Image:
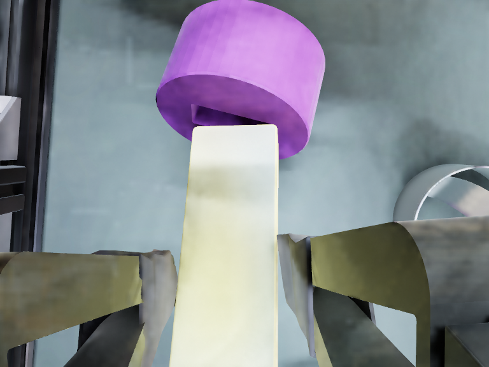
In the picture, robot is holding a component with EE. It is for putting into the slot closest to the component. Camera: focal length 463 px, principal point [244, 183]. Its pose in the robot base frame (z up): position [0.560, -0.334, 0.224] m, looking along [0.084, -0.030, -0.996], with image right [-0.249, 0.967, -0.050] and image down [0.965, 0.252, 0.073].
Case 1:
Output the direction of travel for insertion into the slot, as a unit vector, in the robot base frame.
[-0.89, 0.00, -0.45]
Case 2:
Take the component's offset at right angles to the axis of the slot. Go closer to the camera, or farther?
Farther.
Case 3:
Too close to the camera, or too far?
Too close.
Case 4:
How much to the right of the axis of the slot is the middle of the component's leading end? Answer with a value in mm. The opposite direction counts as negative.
3
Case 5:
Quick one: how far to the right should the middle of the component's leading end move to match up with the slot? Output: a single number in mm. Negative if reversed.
-3
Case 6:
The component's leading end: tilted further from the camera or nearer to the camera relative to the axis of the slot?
further
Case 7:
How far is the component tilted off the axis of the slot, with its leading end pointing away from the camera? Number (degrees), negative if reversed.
6
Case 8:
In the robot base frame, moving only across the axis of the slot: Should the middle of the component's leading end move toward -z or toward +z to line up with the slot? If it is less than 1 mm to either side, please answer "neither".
-z
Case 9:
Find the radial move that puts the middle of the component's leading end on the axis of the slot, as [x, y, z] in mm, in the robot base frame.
[3.1, -3.3, -6.2]
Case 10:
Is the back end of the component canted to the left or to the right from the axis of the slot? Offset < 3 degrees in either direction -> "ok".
right
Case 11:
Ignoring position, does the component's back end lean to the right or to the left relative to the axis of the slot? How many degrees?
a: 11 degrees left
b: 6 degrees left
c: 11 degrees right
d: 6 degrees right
c
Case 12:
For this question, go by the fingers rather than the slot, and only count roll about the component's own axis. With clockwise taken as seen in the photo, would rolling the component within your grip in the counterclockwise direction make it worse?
Yes
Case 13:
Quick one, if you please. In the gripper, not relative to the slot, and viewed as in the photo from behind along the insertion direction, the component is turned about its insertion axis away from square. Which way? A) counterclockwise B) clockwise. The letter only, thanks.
A
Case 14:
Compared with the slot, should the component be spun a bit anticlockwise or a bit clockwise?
clockwise
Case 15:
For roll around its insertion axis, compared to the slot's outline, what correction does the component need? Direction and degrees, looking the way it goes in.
Clockwise 10°
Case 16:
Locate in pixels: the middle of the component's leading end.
[236, 134]
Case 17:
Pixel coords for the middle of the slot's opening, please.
[231, 123]
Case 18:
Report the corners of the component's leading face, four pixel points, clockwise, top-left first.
[192, 125], [277, 123], [278, 142], [199, 144]
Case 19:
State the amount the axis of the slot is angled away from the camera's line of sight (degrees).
61
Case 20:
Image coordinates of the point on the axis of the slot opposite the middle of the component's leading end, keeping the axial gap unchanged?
[225, 141]
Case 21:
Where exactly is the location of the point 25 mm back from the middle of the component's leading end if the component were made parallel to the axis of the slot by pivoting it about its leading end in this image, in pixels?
[215, 208]
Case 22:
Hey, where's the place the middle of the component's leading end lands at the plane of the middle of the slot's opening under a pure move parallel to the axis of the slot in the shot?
[242, 115]
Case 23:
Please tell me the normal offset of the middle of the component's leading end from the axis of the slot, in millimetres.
8
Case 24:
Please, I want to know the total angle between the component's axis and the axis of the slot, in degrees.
13
